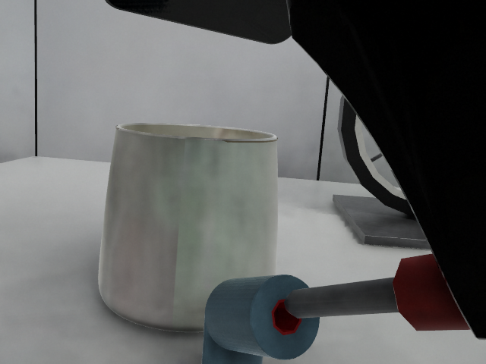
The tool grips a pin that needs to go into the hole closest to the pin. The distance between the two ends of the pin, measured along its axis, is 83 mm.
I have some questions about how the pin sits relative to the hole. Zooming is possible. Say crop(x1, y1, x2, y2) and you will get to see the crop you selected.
crop(230, 234, 360, 364)
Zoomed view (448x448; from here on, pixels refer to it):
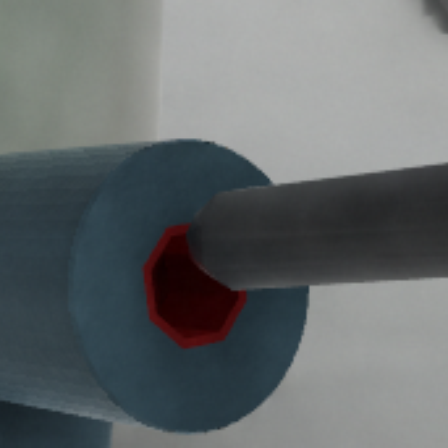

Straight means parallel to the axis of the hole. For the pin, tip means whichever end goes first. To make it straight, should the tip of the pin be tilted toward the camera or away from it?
The tip should be tilted 7° away from the camera.

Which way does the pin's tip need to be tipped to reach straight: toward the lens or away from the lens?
Away from the lens, by 7°.

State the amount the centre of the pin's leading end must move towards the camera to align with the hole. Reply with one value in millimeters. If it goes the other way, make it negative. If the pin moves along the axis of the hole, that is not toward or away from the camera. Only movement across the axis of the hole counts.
-1.5

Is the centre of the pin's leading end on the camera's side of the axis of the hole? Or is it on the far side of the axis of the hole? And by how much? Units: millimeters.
1.5 mm to the camera's side
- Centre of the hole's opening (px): (195, 283)
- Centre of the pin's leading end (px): (207, 241)
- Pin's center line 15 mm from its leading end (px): (331, 230)
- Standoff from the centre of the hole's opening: 4.1 mm
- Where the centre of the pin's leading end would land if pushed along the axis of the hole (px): (182, 241)
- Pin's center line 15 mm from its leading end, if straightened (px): (314, 243)
